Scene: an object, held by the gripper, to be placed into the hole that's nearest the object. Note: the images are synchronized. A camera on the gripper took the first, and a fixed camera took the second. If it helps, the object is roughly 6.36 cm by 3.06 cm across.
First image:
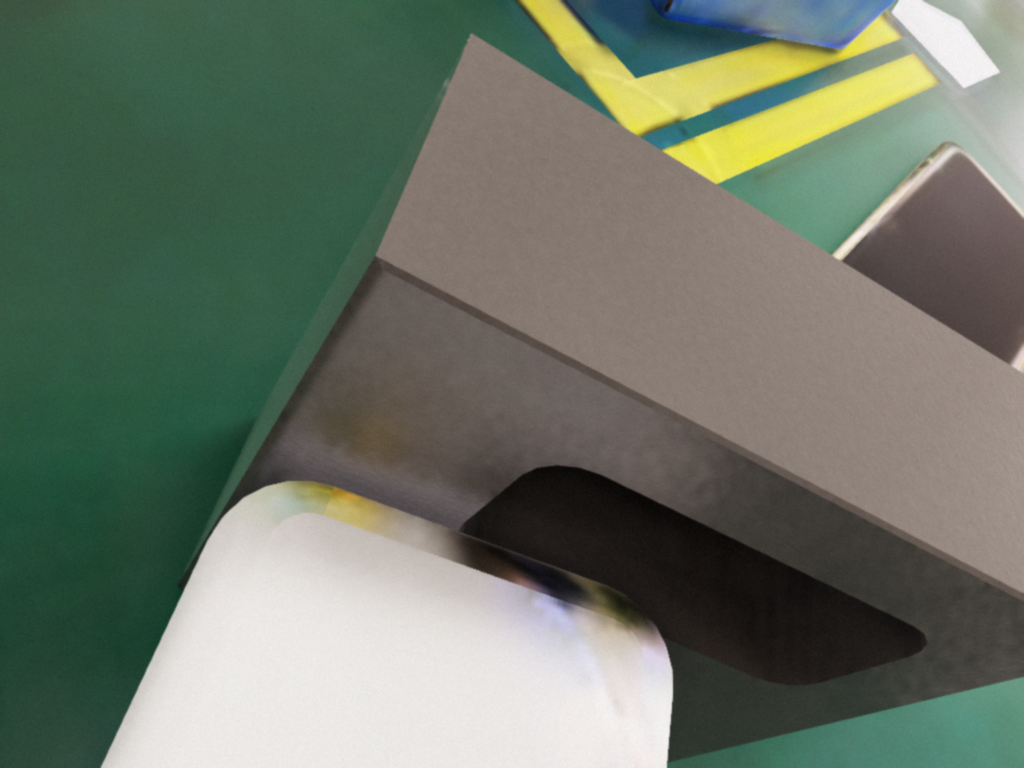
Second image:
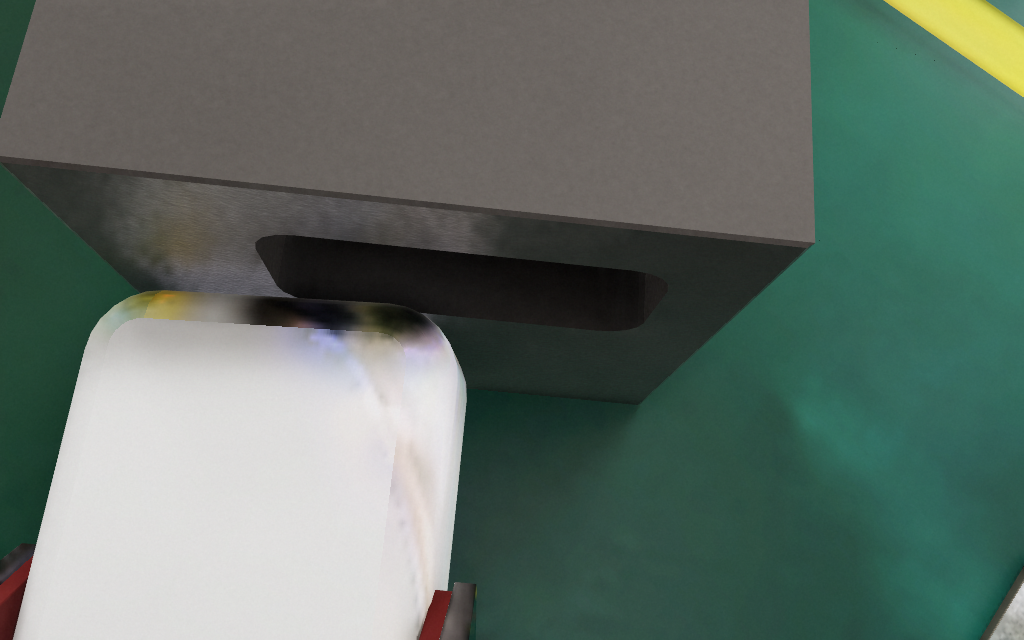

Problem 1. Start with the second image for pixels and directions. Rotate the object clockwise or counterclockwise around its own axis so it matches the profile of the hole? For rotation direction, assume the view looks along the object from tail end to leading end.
Clockwise

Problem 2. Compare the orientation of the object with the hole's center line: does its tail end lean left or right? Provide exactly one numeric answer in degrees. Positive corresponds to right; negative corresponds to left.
0

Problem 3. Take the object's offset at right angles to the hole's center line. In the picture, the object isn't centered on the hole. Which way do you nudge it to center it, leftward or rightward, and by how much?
Rightward, 27.9 mm

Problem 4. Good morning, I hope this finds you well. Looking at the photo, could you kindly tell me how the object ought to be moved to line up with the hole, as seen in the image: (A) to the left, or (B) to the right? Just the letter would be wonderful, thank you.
B

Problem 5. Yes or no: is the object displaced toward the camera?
No

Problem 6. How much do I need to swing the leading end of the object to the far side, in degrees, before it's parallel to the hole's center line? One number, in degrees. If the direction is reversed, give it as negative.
0

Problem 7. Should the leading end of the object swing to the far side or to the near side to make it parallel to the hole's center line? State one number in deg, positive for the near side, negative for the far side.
0
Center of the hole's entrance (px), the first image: (689, 591)
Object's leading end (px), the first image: (451, 563)
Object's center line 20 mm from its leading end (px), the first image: (414, 700)
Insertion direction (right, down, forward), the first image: [0.20, -0.77, 0.61]
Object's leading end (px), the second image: (295, 314)
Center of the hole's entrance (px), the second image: (462, 288)
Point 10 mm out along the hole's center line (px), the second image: (456, 346)
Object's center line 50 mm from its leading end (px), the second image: (246, 601)
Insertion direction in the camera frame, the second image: [0.08, -0.95, 0.30]
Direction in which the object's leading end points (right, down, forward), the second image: [0.08, -0.95, 0.30]
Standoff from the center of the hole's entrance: 2.6 mm
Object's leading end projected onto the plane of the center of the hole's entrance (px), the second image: (297, 300)
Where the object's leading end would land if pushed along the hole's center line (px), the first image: (455, 548)
